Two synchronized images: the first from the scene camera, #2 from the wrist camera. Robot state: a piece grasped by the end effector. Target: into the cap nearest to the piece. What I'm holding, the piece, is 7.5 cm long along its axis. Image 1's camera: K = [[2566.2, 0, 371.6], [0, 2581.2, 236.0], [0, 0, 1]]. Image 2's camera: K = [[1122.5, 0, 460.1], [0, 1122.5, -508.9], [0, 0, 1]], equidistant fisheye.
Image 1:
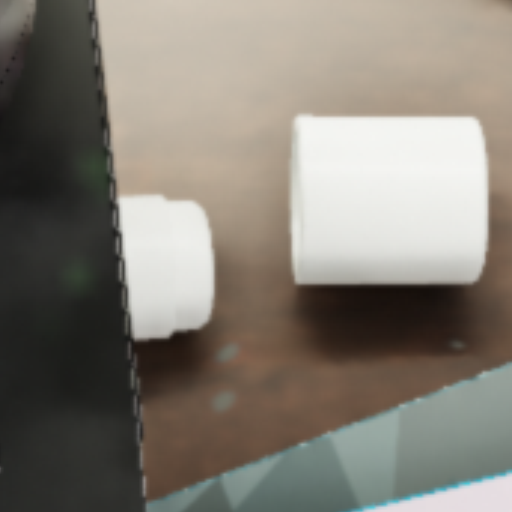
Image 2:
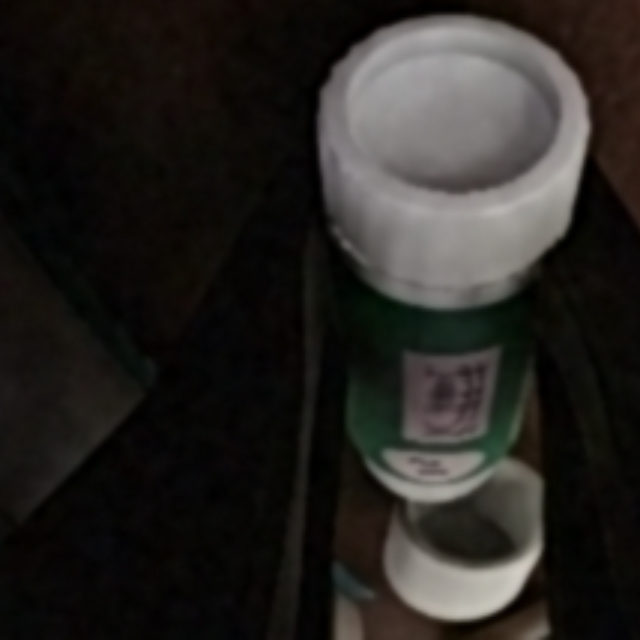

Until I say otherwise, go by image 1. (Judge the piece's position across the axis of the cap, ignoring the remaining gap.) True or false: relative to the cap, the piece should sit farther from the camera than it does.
False
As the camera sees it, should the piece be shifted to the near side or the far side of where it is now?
the near side
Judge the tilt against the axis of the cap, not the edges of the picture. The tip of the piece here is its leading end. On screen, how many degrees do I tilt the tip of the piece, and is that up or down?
2.6°, down
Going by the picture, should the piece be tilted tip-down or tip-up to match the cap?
tip-down
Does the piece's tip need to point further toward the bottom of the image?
Yes
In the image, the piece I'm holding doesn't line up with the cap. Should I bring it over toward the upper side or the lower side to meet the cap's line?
upper
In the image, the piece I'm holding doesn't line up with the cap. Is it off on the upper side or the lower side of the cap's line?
lower
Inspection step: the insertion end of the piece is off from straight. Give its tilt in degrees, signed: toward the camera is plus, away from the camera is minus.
-9.6°
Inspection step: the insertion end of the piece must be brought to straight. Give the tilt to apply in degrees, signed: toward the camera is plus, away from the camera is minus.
9.6°
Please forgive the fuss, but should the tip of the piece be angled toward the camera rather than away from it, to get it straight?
Yes
